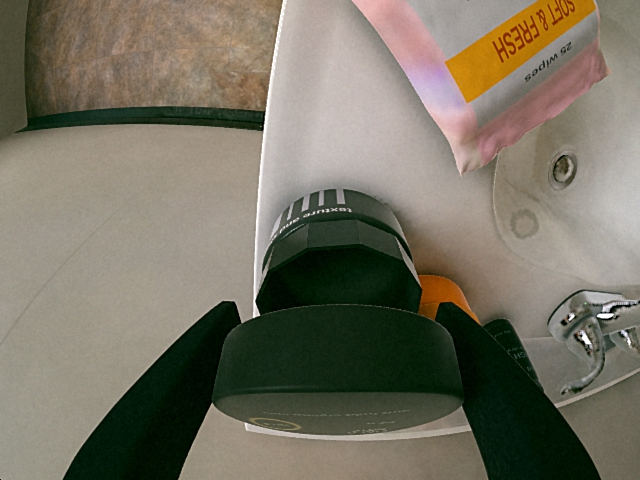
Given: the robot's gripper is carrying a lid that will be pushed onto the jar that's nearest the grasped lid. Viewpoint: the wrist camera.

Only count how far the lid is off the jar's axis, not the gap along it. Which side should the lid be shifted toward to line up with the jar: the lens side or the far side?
the far side
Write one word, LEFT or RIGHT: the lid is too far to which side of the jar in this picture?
LEFT
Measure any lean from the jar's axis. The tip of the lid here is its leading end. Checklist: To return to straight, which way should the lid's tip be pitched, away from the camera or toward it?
The tip should be pitched 9° away from the camera.
